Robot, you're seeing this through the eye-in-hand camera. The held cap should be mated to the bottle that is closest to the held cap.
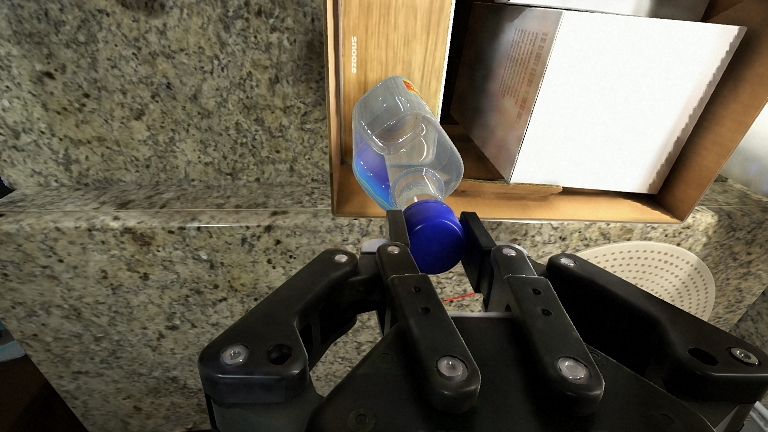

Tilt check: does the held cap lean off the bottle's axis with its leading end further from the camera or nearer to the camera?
further

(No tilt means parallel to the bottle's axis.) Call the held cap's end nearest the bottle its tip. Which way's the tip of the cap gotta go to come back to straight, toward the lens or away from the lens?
Toward

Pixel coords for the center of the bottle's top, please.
(422, 212)

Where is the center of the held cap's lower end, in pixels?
(426, 227)

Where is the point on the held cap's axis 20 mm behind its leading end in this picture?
(433, 246)

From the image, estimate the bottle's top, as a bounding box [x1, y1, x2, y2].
[399, 191, 446, 231]

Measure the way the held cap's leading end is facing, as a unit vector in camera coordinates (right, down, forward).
[-0.04, -0.40, 0.91]

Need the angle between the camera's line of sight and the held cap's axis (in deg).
27°

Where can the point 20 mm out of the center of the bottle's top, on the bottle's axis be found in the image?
(429, 233)

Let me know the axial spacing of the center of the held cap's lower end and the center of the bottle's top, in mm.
14.3 mm

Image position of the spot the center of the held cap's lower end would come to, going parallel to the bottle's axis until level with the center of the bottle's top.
(421, 212)
